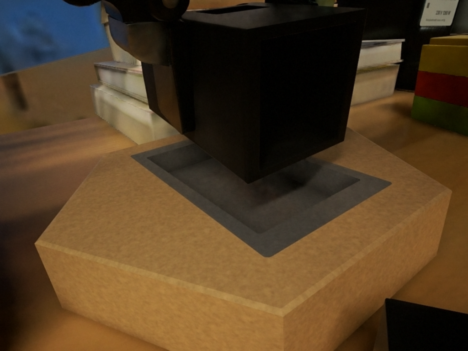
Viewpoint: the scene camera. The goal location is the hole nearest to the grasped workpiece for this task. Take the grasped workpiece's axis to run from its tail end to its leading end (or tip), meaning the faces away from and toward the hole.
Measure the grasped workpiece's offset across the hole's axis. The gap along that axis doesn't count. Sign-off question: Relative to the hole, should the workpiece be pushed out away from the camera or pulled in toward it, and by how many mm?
In toward the camera, 8.2 mm
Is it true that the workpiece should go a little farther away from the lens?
No
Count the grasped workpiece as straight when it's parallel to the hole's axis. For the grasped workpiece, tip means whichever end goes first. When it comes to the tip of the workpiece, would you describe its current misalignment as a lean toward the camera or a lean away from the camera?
Away
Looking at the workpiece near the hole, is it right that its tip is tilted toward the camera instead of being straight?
No
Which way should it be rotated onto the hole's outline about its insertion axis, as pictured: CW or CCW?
CCW
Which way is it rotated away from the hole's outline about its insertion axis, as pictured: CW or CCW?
CW
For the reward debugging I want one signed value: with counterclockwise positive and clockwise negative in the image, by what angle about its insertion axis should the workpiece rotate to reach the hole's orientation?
2.7°
